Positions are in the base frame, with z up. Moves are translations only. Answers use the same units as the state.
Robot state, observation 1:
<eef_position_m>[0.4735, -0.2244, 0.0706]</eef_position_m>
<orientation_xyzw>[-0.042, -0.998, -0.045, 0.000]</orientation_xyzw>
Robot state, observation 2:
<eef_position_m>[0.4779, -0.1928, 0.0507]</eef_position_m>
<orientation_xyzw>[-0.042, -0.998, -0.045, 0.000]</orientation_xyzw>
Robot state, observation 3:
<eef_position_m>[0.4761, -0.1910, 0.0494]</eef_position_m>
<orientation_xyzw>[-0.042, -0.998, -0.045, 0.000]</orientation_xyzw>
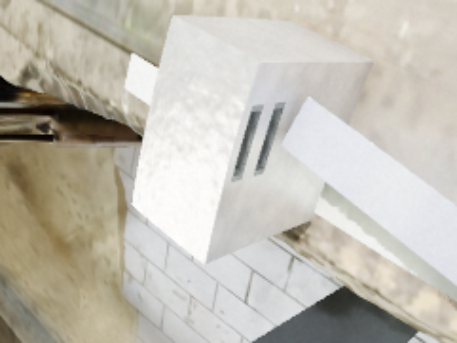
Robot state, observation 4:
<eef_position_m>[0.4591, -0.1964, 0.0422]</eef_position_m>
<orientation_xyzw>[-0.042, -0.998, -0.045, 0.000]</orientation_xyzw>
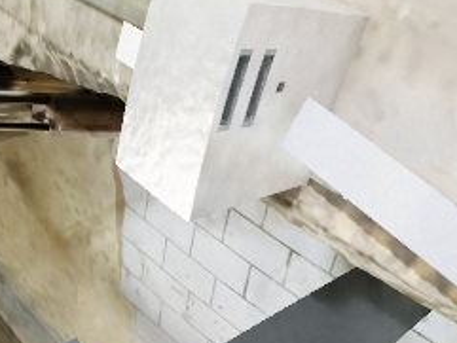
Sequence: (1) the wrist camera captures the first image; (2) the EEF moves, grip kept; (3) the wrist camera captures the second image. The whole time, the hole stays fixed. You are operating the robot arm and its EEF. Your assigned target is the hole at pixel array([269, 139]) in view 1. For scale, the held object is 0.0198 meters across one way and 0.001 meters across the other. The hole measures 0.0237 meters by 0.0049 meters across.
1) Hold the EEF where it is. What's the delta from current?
[0.0000, 0.0000, 0.0000]
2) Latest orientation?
[-0.042, -0.998, -0.045, 0.000]
